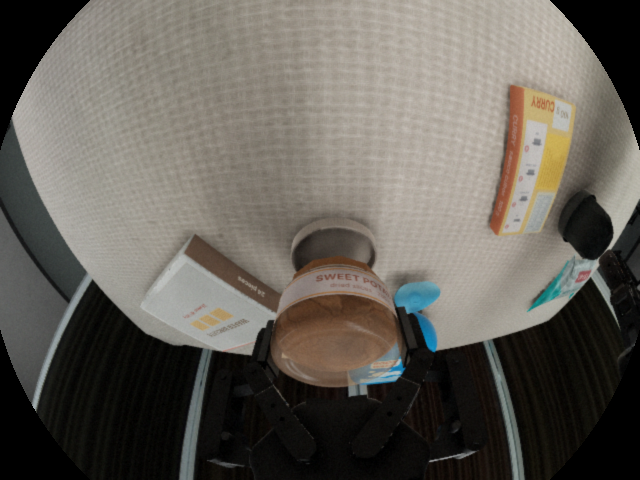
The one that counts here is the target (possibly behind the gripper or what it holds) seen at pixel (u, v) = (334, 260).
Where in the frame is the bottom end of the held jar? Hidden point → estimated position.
(335, 295)

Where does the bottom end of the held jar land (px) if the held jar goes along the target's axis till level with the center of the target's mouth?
(333, 258)

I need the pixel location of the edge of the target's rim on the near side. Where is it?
(333, 228)

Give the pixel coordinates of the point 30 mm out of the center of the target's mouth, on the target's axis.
(335, 286)

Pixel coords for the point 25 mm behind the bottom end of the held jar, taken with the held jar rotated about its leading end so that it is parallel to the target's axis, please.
(336, 323)

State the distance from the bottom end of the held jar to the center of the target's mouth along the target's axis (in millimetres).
42.0

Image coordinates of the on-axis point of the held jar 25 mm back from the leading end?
(335, 318)

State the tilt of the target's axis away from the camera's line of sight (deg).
47

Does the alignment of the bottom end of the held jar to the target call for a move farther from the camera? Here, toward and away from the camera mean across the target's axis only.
yes

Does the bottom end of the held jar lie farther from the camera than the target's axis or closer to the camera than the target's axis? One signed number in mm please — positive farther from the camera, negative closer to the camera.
-3.3

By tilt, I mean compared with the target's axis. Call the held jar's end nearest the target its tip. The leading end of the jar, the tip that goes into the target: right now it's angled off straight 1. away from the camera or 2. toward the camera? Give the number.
1
